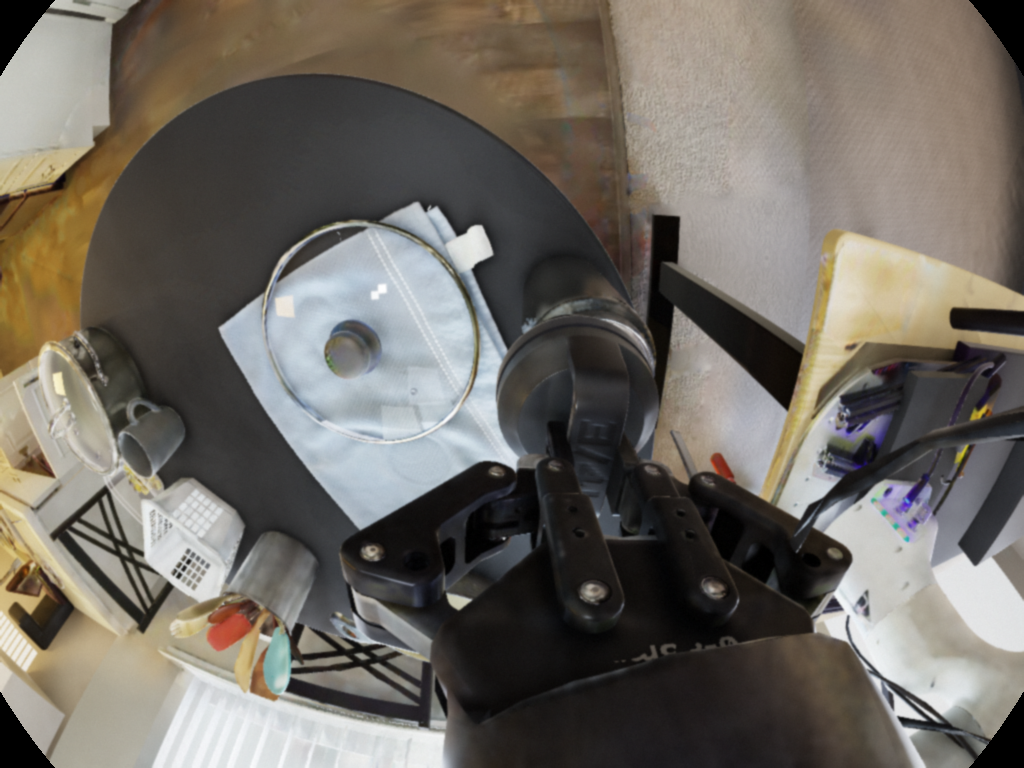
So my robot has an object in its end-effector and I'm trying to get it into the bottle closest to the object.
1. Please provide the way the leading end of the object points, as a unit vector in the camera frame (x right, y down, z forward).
[0.05, -0.45, 0.89]
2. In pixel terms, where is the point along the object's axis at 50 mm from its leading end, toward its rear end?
(580, 420)
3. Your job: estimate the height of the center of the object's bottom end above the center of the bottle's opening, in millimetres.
7.4 mm
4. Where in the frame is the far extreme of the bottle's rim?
(606, 426)
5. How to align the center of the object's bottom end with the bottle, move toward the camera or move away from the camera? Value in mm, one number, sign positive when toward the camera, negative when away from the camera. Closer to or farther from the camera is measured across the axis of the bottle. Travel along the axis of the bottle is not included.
-10.6
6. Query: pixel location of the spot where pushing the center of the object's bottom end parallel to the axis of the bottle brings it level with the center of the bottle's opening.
(570, 366)
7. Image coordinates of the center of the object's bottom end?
(571, 372)
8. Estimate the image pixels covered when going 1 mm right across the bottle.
1.7
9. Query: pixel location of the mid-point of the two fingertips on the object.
(581, 443)
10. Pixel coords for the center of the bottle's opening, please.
(593, 377)
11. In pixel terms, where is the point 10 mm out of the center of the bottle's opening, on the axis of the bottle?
(596, 385)
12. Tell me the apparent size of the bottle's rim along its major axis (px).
120 px
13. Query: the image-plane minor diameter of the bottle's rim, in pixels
107 px
